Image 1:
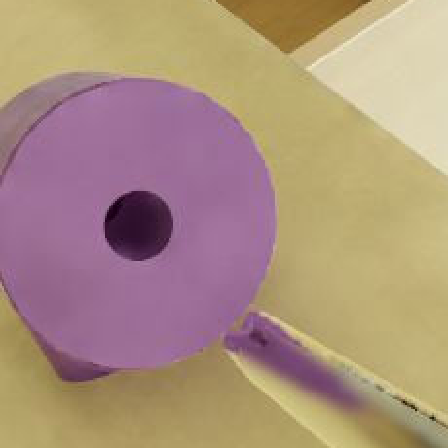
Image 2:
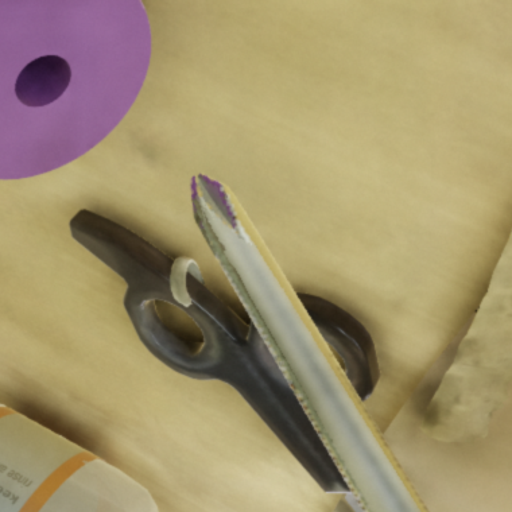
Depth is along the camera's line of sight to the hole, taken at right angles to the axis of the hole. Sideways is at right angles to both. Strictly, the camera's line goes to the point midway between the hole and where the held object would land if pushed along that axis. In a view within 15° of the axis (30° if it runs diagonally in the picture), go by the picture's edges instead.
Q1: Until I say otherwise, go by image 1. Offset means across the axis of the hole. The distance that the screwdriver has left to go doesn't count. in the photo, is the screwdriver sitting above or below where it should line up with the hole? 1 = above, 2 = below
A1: 2
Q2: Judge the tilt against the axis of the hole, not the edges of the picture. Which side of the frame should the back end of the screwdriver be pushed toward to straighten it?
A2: Right
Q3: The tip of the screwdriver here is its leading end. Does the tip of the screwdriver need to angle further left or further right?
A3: Further left
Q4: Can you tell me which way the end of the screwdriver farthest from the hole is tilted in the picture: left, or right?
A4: Left
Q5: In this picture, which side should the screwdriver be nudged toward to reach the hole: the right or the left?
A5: It should be nudged toward the left.
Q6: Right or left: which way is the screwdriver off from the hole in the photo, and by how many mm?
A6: Right, 4.5 mm
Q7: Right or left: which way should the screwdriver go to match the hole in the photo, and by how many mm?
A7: Left, 4.5 mm
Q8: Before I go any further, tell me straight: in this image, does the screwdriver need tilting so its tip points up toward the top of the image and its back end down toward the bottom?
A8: Yes
